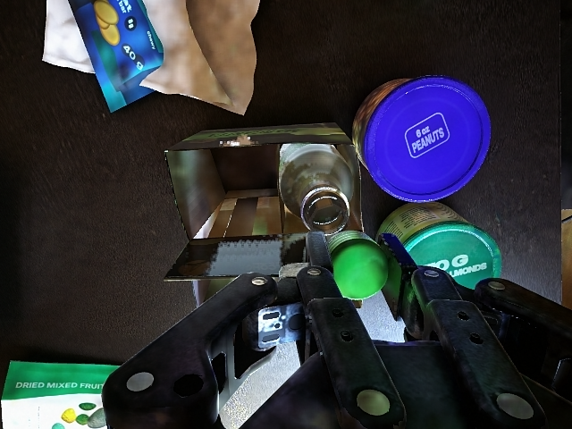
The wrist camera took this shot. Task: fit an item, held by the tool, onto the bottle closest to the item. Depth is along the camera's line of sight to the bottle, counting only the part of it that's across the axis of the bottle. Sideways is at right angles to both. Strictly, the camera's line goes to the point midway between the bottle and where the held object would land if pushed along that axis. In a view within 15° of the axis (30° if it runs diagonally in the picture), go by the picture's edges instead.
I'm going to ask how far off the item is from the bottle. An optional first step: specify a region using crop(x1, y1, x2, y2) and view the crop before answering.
crop(260, 160, 400, 300)
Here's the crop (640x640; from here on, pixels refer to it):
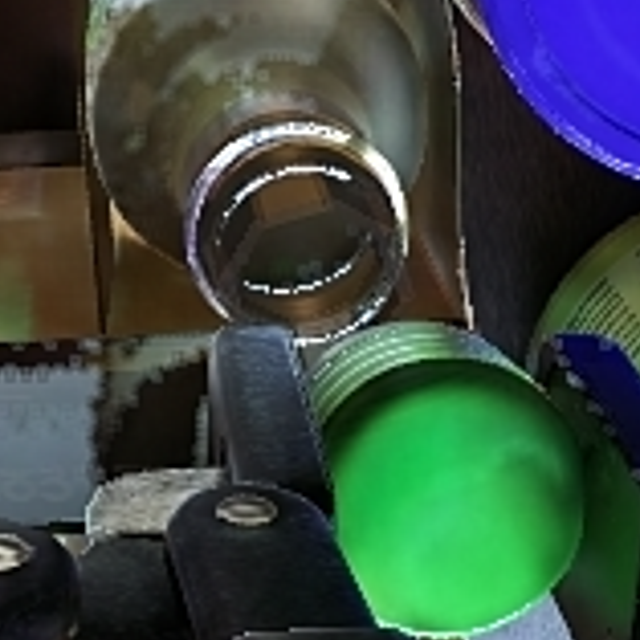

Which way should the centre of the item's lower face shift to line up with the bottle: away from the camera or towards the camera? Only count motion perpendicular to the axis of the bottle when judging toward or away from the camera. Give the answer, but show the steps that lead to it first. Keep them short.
Leading end at x=410, y=450, bottle at x=316, y=291
Gap along the axis ≈ 16.4 mm
Pushed straight on, it lands at x=383, y=381
Its miss has a component of 106.9 px away from the camera
Scale that way ≈ 8.75 px/mm
Offset = 106.9 / 8.75 = 12.2 mm
Answer: Towards

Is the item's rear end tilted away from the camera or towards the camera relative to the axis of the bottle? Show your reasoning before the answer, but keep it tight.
If it were straight, the item would be seen about 28° from end-on
It's seen about 17° from end-on
Its rear end leans 28 - 17 = 11° towards the camera, so its leading end points away from the camera
Answer: Towards

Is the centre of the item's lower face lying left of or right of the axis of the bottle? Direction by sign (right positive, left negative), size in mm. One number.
3.3

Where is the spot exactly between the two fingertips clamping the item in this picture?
x=407, y=422

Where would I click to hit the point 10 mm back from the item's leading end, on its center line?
x=429, y=477

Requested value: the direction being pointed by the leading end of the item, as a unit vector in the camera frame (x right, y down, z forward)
[-0.01, -0.13, 0.99]

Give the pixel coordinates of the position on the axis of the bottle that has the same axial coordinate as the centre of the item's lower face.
x=337, y=354
